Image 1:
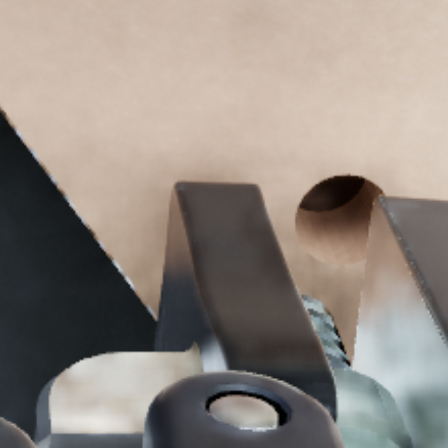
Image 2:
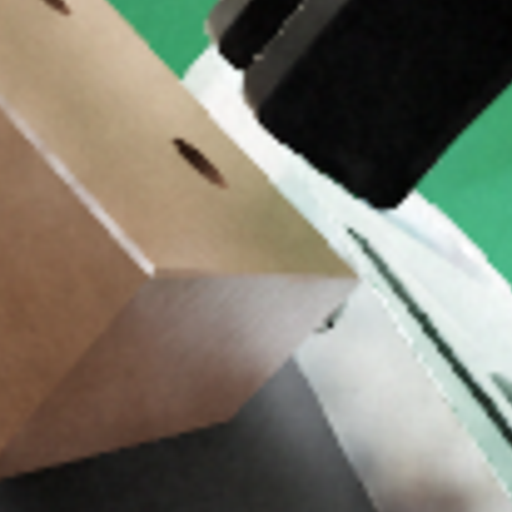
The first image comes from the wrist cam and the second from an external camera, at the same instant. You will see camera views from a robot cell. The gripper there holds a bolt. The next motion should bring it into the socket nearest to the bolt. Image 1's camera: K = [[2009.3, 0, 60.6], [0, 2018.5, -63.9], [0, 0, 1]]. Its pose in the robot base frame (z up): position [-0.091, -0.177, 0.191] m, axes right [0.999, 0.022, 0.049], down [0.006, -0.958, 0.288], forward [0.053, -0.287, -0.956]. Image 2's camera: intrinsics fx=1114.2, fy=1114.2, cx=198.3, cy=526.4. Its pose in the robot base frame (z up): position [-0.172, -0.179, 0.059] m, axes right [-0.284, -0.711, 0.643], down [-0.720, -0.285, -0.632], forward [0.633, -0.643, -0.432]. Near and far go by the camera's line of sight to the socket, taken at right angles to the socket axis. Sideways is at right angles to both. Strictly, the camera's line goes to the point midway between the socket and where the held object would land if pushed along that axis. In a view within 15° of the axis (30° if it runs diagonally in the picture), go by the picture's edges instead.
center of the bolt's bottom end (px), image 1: [291, 335]
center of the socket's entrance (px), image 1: [343, 220]
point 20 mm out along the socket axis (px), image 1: [389, 326]
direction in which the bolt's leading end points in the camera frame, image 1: [-0.05, -0.28, 0.96]
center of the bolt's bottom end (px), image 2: [303, 154]
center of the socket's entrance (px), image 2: [199, 162]
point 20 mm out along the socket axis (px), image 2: [314, 24]
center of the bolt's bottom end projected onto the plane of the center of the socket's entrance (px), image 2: [251, 213]
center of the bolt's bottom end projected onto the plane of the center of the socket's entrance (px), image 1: [274, 285]
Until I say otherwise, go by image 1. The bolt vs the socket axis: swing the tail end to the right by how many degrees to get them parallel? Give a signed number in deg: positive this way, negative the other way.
0
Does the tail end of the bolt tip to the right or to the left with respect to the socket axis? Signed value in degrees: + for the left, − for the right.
0
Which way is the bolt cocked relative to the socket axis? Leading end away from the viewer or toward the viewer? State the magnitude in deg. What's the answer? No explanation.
0 degrees
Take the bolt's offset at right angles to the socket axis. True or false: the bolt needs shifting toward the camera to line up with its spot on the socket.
True
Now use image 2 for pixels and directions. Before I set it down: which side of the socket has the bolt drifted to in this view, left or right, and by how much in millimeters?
Right, 8.6 millimeters
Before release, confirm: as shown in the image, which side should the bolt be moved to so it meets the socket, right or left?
Left
